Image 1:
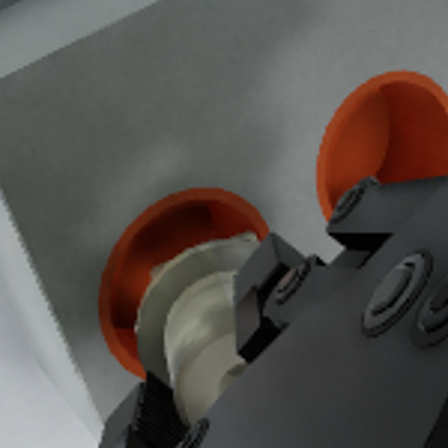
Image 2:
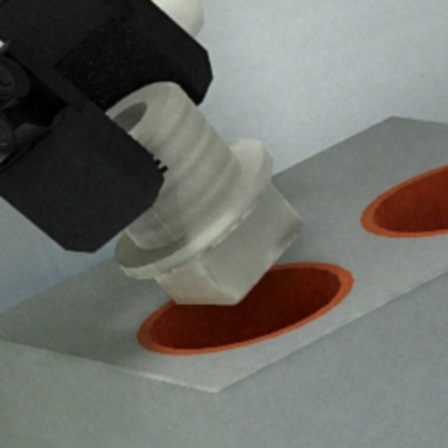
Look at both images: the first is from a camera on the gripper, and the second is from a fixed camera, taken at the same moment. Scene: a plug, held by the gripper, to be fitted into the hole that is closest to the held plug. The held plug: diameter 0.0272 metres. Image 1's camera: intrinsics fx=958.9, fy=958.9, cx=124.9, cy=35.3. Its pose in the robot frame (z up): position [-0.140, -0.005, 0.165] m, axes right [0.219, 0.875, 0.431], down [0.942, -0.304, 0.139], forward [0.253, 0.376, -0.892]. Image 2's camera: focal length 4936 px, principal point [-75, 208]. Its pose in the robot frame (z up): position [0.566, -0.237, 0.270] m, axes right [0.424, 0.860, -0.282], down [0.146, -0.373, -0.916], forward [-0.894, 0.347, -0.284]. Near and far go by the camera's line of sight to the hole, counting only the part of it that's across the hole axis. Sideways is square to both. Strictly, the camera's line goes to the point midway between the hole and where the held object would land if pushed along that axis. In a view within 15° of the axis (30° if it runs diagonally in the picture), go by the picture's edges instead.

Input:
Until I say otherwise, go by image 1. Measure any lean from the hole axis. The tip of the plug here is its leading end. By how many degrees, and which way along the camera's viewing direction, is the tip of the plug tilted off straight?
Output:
17° away from the camera

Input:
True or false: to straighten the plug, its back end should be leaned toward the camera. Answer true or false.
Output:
false

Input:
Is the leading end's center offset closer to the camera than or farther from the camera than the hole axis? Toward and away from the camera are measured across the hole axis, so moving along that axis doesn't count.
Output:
farther

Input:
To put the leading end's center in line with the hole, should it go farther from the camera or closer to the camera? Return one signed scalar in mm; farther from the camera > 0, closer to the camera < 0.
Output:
-0.8

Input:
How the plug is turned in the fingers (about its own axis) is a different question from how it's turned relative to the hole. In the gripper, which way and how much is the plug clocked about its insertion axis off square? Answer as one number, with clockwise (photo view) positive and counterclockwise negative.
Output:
30°

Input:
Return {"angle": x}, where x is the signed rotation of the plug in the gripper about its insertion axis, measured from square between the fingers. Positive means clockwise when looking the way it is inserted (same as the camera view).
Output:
{"angle": 30}

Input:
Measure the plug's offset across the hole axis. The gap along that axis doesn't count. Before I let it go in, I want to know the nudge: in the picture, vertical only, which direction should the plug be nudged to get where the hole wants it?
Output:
Down

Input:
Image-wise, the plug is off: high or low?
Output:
High

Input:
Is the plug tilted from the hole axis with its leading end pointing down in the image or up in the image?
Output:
up

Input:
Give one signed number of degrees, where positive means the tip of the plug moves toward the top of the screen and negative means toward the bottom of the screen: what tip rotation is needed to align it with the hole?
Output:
-15
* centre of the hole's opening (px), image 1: [191, 286]
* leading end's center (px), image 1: [219, 296]
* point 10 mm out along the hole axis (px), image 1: [223, 311]
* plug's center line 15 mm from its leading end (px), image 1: [234, 341]
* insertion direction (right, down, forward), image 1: [-0.43, -0.14, 0.89]
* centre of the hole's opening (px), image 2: [244, 308]
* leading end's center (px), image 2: [242, 266]
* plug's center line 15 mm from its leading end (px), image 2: [180, 192]
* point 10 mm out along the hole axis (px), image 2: [226, 245]
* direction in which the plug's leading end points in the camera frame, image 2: [0.62, 0.72, 0.31]
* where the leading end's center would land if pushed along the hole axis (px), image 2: [253, 303]
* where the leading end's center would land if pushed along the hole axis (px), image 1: [199, 282]

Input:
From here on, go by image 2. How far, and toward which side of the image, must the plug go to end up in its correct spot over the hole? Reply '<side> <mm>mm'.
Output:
left 1.4mm

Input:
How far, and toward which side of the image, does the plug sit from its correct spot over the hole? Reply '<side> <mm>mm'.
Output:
right 1.4mm

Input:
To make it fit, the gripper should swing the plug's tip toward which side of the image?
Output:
Left
